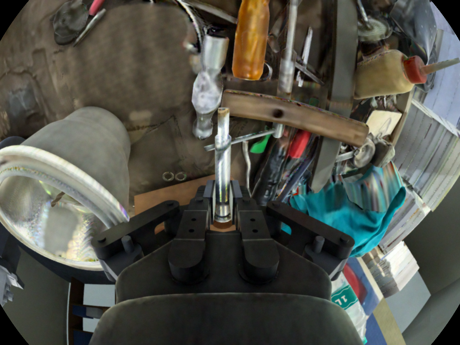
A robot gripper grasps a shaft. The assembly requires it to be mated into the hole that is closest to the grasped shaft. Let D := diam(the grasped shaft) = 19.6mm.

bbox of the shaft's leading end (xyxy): [212, 209, 232, 223]
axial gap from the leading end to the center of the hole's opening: 3.7 mm
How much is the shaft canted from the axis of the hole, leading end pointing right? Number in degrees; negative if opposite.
-2
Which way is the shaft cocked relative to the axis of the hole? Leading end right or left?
left
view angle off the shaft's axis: 49 deg
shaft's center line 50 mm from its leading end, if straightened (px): (221,175)
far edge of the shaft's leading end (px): (222,209)
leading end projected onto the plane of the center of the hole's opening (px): (222,218)
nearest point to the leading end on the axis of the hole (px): (222,216)
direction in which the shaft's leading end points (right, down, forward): [-0.03, 0.89, 0.46]
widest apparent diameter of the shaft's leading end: 21 px
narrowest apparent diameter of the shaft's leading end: 14 px
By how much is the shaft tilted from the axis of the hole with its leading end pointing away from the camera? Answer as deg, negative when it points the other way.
-13
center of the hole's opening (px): (222,218)
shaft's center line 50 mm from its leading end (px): (222,167)
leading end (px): (222,216)
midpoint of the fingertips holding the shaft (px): (222,193)
